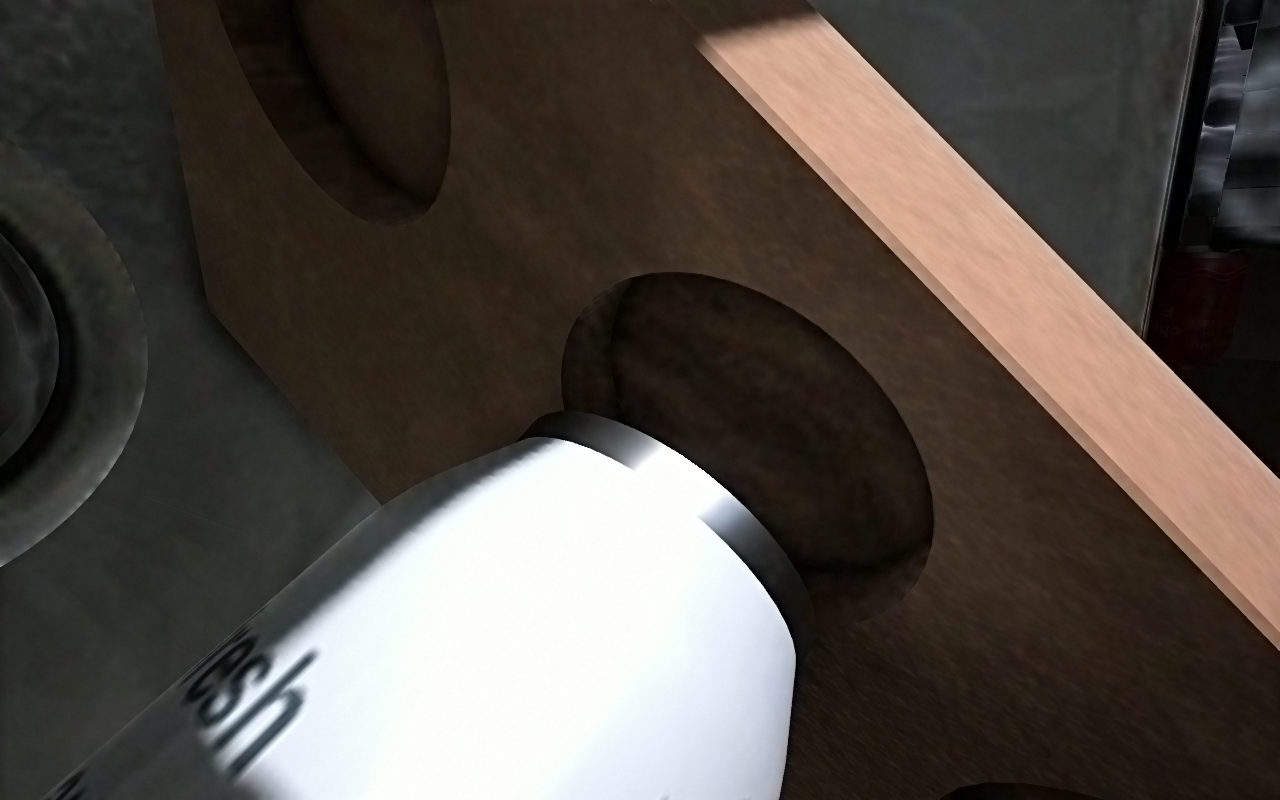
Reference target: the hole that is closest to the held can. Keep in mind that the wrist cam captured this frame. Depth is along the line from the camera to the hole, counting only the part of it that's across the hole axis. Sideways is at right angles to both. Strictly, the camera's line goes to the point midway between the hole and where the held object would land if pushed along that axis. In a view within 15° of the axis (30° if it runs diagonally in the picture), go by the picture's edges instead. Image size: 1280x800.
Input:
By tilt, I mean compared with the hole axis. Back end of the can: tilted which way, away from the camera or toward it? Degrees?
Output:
Away from the camera, 7.3°
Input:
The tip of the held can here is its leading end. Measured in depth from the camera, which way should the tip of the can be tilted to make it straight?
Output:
Away from the camera
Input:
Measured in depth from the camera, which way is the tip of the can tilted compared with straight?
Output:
Toward the camera
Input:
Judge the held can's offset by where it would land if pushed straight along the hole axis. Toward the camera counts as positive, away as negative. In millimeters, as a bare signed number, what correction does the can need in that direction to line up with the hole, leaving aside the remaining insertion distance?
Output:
11
